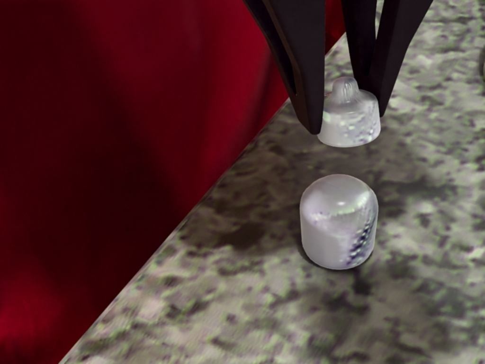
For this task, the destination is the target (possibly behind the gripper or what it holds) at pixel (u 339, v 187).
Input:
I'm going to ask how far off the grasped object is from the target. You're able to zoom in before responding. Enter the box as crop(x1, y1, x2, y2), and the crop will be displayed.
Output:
crop(260, 60, 430, 230)
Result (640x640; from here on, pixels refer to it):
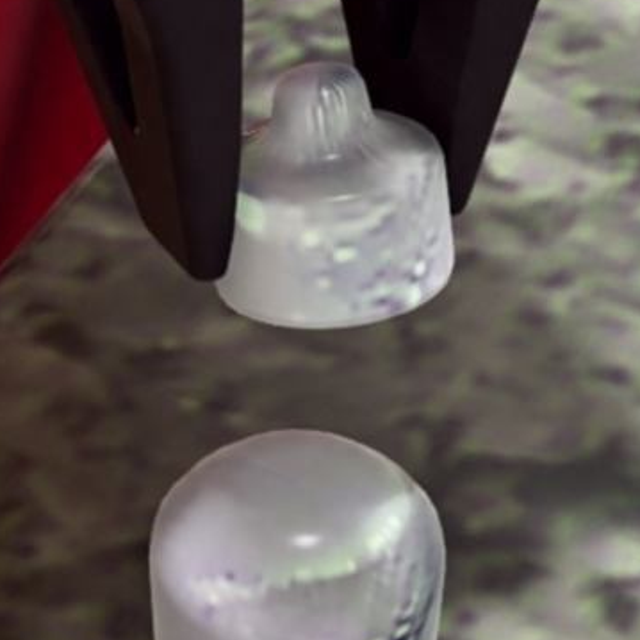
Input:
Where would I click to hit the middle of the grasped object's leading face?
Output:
(334, 277)
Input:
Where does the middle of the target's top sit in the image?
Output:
(298, 480)
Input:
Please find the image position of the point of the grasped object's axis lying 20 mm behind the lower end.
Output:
(318, 84)
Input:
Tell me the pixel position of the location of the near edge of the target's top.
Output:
(296, 539)
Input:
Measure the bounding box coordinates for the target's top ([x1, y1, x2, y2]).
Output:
[212, 424, 384, 537]
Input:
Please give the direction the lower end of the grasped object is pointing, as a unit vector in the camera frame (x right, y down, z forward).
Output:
[0.12, 0.87, 0.48]
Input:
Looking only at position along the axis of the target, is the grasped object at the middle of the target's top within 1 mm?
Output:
No
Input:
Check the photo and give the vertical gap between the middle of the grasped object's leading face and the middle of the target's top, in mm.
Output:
23.2 mm
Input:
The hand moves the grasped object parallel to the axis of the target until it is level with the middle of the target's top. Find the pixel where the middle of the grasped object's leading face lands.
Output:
(328, 461)
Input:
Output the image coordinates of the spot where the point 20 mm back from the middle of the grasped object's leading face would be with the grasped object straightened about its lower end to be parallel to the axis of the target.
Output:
(339, 106)
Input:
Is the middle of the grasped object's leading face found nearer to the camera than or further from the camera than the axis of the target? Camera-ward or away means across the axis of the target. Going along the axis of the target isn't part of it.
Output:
Further
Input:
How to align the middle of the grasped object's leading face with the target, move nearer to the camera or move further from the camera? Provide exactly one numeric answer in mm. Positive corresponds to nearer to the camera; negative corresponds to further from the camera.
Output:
3.0
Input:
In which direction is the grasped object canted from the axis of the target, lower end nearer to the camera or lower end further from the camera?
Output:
Nearer
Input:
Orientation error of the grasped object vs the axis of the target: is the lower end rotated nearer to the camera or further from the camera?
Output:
Nearer
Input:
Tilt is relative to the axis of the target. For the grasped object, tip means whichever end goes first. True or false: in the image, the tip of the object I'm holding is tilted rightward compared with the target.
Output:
True
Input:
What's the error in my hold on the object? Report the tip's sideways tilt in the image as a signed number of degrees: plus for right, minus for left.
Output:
6°
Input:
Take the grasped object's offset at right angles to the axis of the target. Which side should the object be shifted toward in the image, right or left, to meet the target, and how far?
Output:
Left, 2.9 mm
